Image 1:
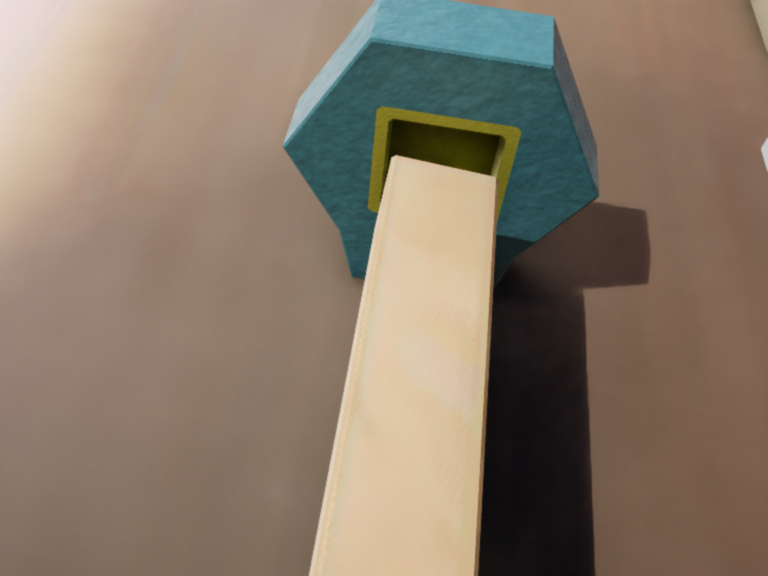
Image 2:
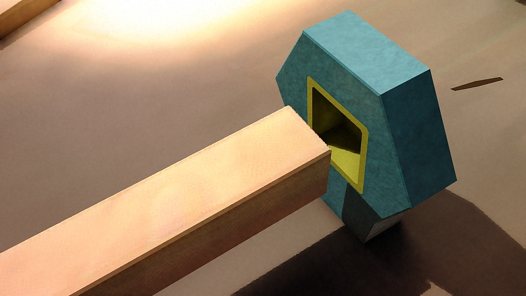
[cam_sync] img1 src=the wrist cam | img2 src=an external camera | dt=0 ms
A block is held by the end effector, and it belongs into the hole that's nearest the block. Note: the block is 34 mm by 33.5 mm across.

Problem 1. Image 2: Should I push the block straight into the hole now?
Not yet. Twist the block 5° anticlockwise, as seen from its rear end. Then guide it straight in.
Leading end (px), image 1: (434, 203)
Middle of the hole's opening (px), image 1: (439, 172)
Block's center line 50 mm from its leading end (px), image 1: (418, 327)
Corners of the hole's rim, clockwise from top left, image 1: (388, 118), (506, 136), (485, 221), (379, 204)
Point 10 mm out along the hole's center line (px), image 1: (436, 192)
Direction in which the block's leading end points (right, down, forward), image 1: [0.13, -0.76, 0.64]
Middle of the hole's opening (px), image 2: (335, 135)
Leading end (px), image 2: (308, 149)
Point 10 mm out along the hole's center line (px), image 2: (318, 144)
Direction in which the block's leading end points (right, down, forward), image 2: [0.83, -0.44, 0.33]
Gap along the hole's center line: 15.5 mm
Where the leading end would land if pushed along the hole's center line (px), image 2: (334, 135)
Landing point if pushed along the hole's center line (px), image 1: (439, 171)
